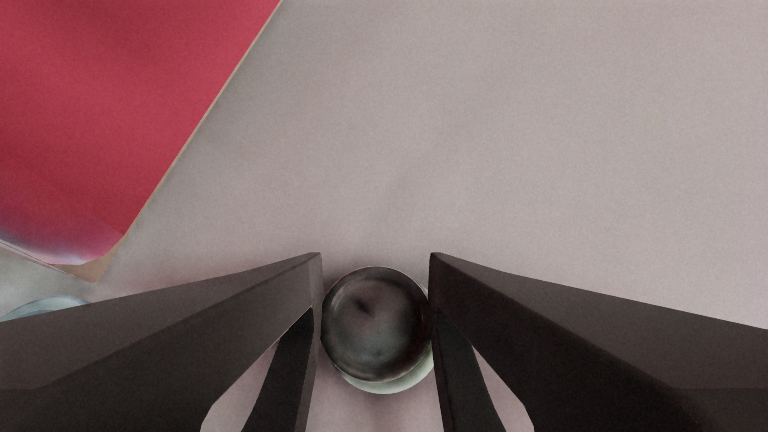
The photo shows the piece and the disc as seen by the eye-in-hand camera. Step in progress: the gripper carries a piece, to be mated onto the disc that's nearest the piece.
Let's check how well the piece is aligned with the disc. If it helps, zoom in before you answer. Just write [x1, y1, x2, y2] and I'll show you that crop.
[250, 220, 460, 430]
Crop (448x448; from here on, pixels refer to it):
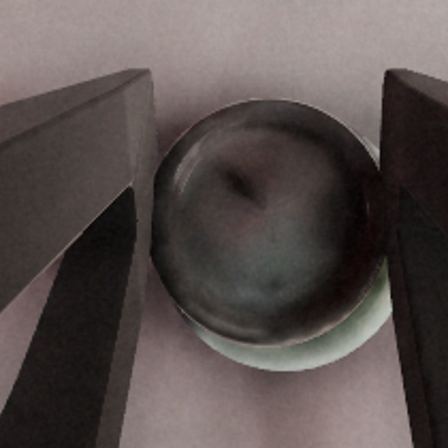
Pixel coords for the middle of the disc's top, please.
(285, 229)
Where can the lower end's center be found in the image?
(268, 218)
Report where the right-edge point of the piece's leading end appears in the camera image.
(388, 218)
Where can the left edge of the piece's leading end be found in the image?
(148, 218)
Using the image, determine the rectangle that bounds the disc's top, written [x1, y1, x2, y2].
[158, 107, 412, 367]
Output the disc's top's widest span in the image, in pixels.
261 px
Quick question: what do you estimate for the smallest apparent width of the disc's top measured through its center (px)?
252 px
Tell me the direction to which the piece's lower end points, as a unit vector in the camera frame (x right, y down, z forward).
[0.00, 0.47, 0.88]
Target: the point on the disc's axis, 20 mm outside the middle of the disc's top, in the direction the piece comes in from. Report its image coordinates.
(287, 189)
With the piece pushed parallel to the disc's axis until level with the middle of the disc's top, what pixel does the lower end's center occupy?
(268, 224)
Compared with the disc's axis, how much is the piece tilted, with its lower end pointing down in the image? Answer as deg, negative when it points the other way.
2
